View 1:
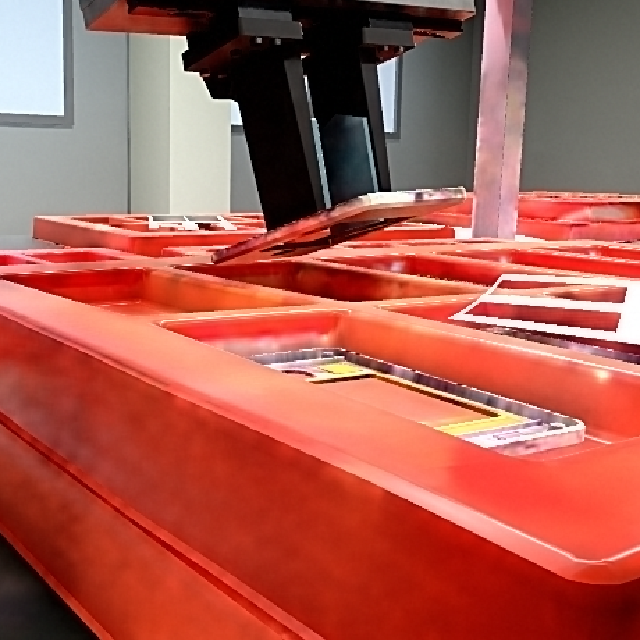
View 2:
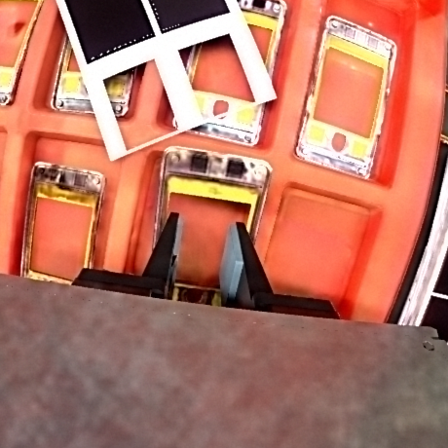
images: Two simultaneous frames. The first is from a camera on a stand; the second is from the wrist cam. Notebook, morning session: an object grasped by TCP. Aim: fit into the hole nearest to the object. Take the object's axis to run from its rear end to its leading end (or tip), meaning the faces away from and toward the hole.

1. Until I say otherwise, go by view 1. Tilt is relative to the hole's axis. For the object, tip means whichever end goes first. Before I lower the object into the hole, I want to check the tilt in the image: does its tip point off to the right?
Yes
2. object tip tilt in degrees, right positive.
12.6
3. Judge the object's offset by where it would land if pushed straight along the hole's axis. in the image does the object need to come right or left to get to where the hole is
left
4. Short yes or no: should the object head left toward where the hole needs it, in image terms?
Yes
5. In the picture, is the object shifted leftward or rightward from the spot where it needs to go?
It's shifted rightward.
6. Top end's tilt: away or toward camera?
away
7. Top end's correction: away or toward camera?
toward
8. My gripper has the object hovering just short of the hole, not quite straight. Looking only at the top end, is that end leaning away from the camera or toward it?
Away from the camera.
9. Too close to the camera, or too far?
Too close.
